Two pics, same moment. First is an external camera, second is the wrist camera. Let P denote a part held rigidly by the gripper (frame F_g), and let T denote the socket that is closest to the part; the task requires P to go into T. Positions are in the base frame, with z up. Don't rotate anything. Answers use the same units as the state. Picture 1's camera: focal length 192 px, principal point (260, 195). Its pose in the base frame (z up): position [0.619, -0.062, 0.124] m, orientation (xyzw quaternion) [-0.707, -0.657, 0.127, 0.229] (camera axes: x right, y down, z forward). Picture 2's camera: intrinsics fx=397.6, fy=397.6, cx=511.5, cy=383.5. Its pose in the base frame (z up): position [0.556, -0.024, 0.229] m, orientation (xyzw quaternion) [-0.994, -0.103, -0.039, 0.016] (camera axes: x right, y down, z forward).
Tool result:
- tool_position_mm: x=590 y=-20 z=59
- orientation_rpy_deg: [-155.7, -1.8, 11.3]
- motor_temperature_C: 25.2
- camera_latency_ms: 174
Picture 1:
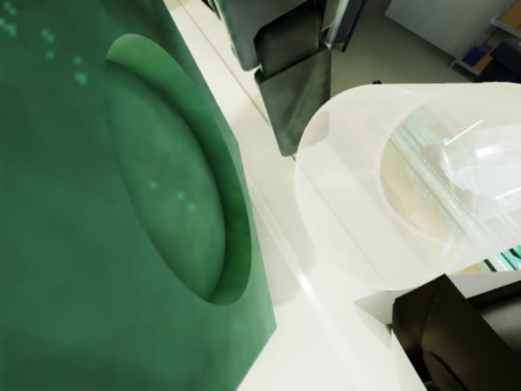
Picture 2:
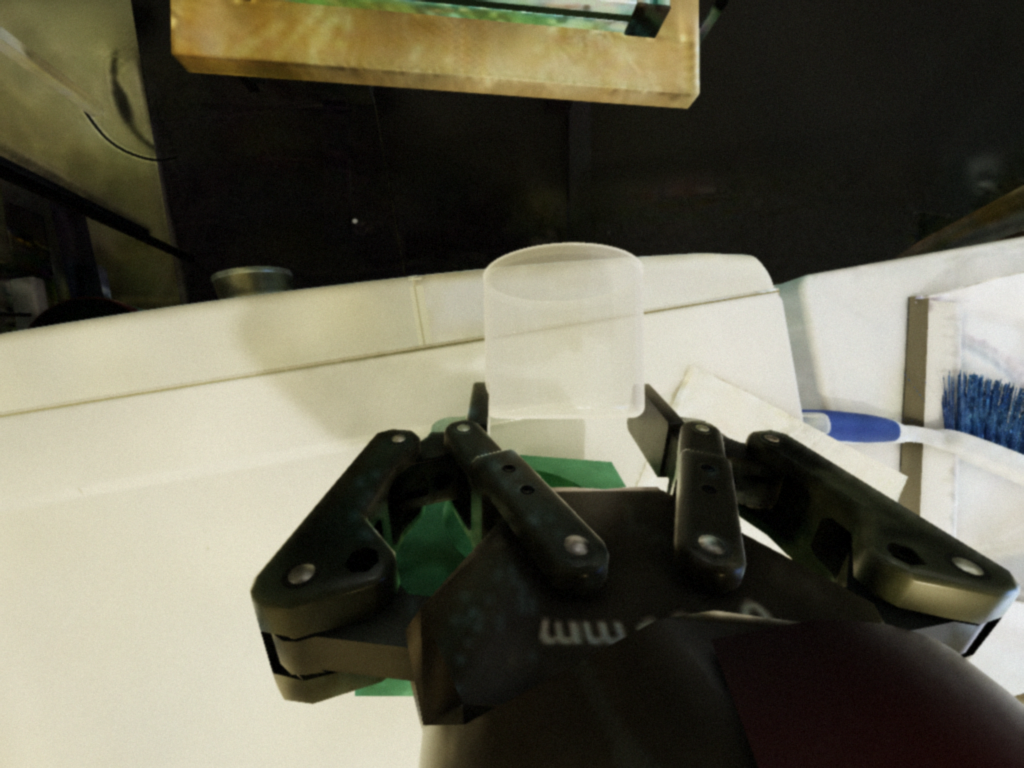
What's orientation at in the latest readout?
[-155.7, -1.8, 11.3]
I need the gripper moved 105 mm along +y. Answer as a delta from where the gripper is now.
x=0 y=105 z=0
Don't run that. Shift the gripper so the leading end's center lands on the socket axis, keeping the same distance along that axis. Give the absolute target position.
x=581 y=-27 z=74
